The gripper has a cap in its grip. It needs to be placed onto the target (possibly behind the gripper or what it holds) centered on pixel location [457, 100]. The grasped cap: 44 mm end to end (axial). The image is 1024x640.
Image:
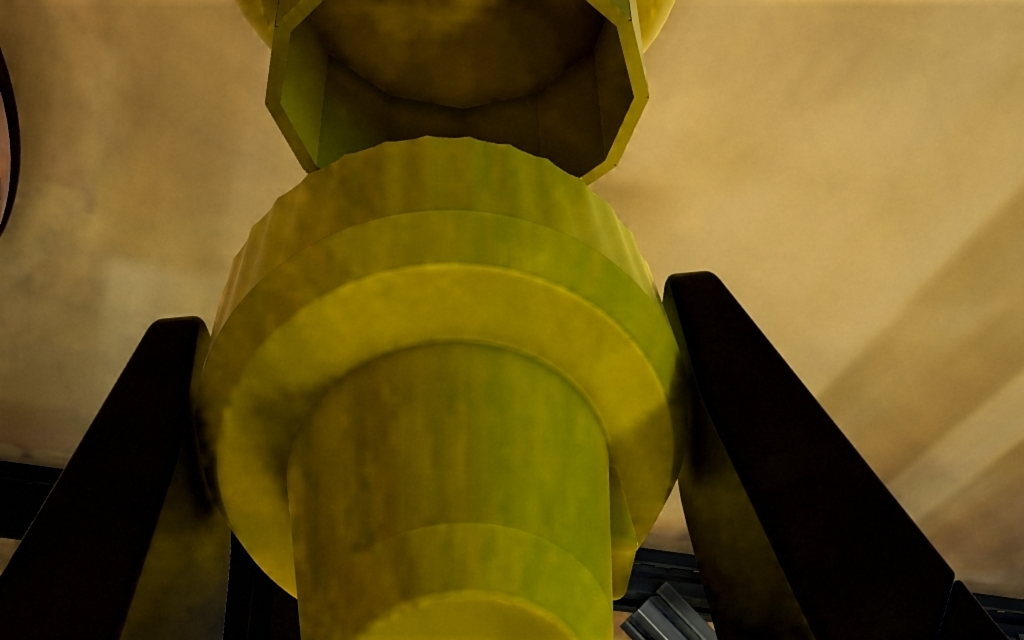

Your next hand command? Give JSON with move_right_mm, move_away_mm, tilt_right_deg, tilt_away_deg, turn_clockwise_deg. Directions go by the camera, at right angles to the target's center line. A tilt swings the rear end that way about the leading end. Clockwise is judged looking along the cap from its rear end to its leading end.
{"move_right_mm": 1.2, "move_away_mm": -15.4, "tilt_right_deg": -2, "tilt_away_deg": 24, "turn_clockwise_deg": 0}
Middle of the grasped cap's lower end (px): (441, 342)
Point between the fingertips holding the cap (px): (417, 329)
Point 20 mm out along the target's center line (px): (455, 266)
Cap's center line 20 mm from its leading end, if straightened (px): (438, 534)
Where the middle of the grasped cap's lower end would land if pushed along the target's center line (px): (443, 213)
